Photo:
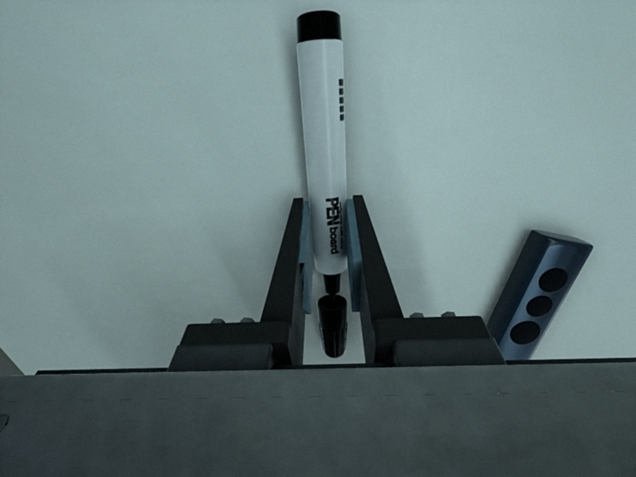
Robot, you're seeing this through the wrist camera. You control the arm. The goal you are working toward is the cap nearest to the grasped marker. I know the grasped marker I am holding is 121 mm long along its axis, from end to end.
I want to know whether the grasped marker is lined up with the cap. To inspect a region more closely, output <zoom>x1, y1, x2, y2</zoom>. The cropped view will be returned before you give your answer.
<zoom>280, 230, 380, 330</zoom>
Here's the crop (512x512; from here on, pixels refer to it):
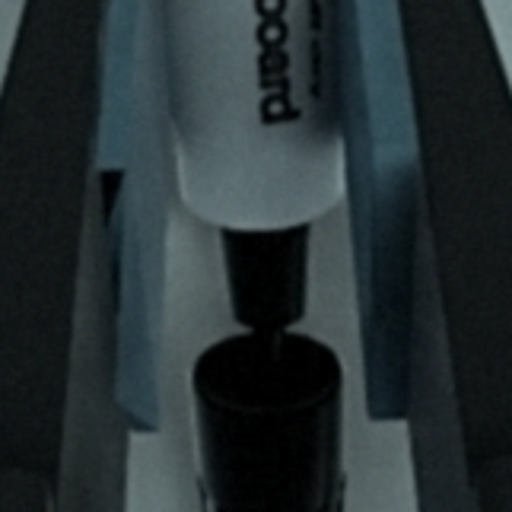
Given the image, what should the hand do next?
Tilt the grasped marker's back end 5° away from the camera, pivoting on its leading end. Then slide it straight in.
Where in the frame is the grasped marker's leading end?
(270, 355)
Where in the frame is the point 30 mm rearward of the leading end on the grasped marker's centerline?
(257, 93)
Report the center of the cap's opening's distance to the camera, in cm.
16.1 cm
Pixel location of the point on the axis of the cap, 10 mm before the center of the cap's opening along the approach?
(263, 283)
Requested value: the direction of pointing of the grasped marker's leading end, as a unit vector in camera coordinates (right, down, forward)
[0.06, 0.90, 0.43]
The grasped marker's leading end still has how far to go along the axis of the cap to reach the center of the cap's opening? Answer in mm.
2 mm
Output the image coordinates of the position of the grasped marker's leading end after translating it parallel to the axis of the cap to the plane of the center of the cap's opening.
(271, 371)
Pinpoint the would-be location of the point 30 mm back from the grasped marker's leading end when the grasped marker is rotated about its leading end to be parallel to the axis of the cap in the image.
(258, 82)
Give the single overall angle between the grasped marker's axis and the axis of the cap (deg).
5°
